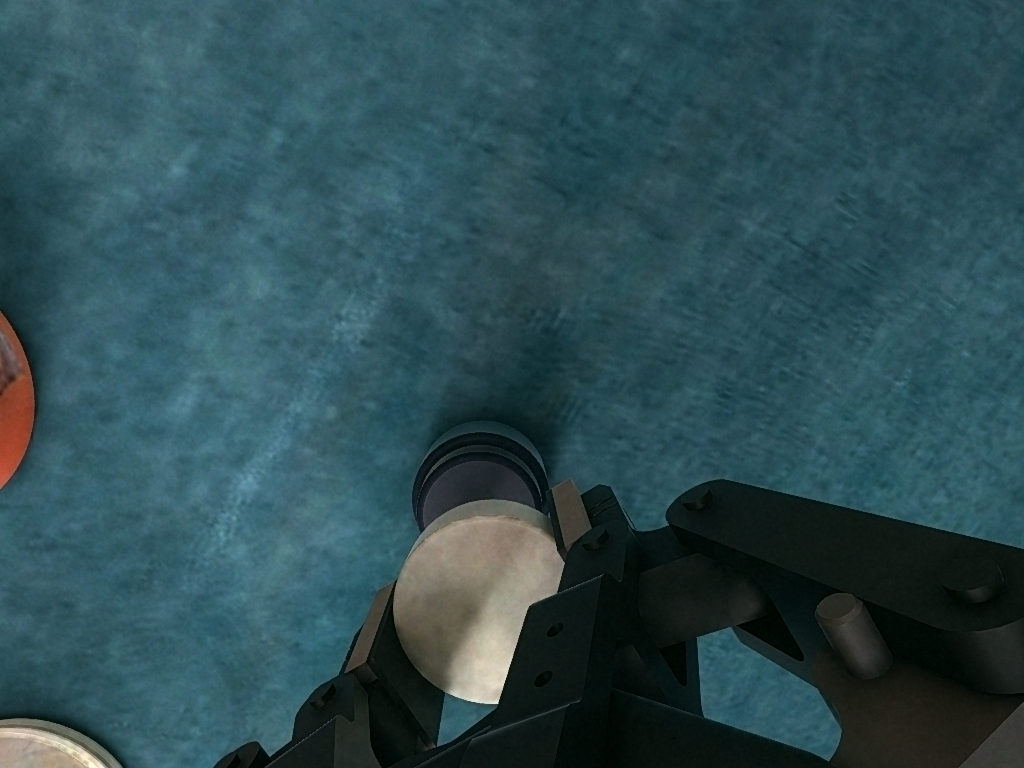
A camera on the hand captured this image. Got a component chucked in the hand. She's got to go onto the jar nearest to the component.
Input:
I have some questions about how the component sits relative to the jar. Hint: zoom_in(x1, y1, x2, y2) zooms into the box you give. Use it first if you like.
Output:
zoom_in(310, 310, 680, 680)
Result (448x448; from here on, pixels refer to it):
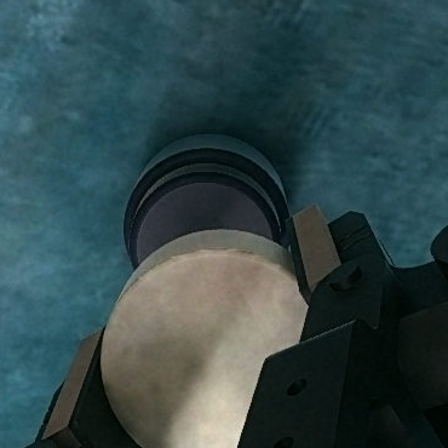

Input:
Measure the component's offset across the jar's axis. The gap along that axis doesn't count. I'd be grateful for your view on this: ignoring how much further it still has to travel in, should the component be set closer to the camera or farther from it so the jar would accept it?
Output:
closer

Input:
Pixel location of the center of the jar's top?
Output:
[205, 248]

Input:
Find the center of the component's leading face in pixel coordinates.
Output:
[223, 335]

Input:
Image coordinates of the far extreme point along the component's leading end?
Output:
[215, 440]

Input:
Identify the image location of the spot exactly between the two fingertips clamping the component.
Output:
[226, 322]

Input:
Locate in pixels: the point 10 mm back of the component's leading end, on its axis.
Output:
[220, 359]

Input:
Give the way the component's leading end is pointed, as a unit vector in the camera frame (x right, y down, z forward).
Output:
[0.03, -0.11, 0.99]

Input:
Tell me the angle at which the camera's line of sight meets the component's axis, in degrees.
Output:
23

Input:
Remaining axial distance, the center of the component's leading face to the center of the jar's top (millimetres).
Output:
36 mm

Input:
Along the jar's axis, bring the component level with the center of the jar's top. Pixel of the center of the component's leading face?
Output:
[225, 265]

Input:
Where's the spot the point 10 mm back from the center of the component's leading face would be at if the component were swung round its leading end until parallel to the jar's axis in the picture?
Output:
[222, 361]
